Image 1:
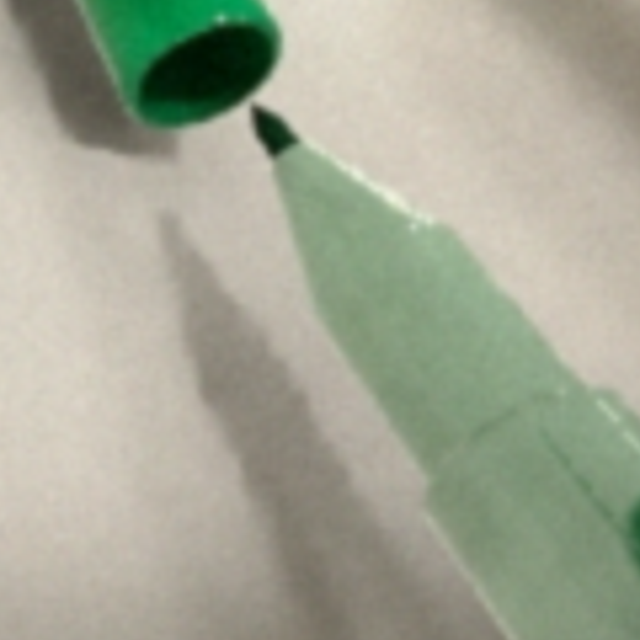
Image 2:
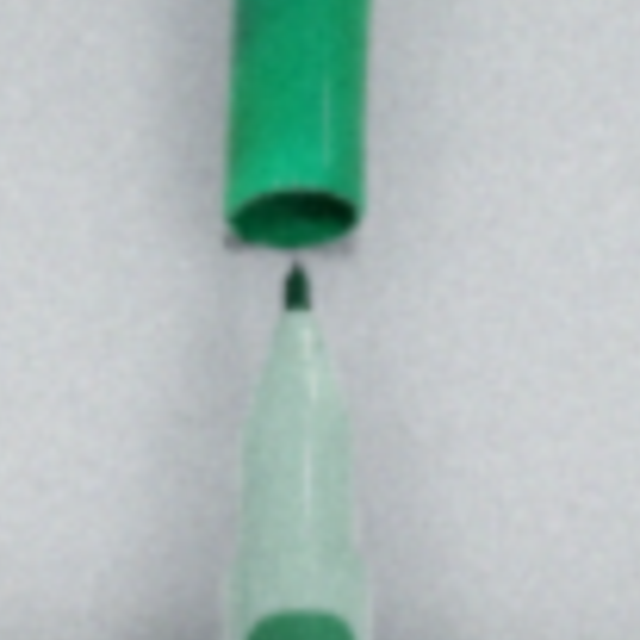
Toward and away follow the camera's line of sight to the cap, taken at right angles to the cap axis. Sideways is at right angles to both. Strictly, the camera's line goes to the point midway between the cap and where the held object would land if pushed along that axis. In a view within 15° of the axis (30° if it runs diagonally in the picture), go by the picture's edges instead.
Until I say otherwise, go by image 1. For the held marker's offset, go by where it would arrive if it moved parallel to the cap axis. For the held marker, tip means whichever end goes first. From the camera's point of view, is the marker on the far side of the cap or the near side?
The near side

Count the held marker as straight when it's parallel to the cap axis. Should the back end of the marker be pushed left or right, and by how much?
Left, 7°

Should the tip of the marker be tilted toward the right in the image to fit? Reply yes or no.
yes

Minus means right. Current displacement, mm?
-1.5 mm

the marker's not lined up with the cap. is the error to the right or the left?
to the right

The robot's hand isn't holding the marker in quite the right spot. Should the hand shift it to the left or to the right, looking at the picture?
It should shift it to the left.

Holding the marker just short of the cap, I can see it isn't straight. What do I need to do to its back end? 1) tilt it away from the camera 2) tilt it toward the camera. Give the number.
1
